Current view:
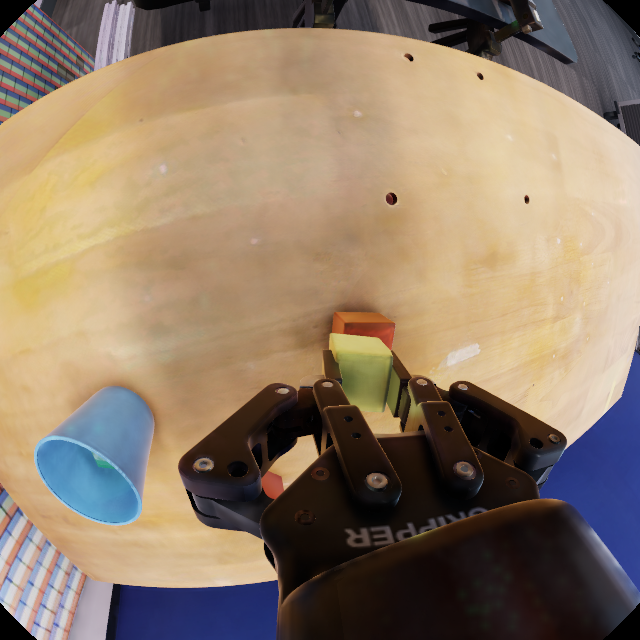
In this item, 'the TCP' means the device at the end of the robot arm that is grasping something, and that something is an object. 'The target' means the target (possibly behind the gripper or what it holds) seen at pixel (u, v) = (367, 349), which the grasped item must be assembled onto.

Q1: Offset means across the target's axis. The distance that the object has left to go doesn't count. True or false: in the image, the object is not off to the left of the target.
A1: False
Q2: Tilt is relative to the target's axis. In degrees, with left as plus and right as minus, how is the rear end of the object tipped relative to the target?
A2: +15°
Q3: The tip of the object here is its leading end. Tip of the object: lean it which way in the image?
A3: Left
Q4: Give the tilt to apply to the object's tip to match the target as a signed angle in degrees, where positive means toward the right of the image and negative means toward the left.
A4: -15°
